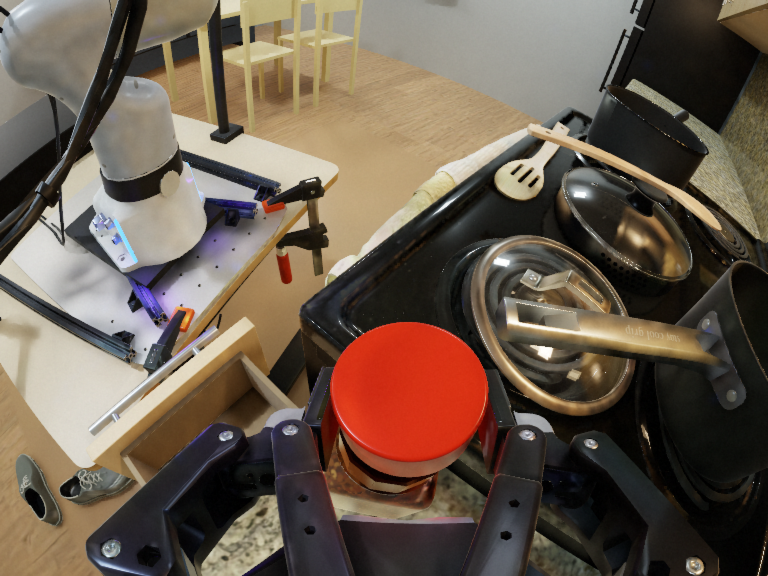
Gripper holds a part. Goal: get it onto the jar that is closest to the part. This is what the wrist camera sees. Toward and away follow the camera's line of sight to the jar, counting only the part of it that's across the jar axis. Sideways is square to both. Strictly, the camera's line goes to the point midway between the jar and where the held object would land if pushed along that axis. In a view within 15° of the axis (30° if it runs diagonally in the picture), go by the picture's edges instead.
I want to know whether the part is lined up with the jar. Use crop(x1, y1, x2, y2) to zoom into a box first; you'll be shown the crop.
crop(270, 310, 510, 550)
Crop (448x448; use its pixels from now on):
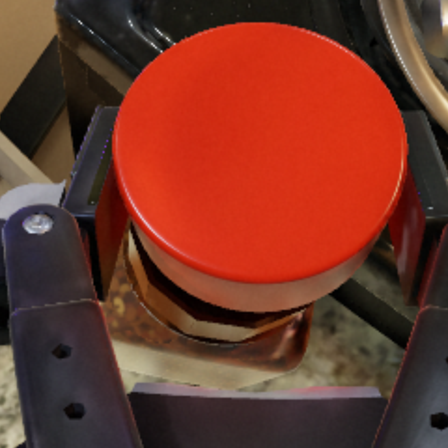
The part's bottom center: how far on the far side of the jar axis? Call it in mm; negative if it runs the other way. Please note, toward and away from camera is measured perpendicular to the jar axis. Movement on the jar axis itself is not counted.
5.5
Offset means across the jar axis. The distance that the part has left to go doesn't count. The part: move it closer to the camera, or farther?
Closer
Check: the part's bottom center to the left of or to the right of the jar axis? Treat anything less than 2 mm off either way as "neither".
neither
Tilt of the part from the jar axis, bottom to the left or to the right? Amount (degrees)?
9° right
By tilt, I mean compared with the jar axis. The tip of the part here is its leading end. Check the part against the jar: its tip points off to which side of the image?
Right
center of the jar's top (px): [240, 221]
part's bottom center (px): [257, 193]
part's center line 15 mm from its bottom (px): [259, 168]
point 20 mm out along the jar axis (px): [256, 193]
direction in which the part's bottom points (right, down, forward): [0.04, 0.63, 0.77]
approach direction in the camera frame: [-0.12, 0.61, 0.78]
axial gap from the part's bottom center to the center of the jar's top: 6.5 mm
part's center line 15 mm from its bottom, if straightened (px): [271, 169]
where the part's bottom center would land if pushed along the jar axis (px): [252, 202]
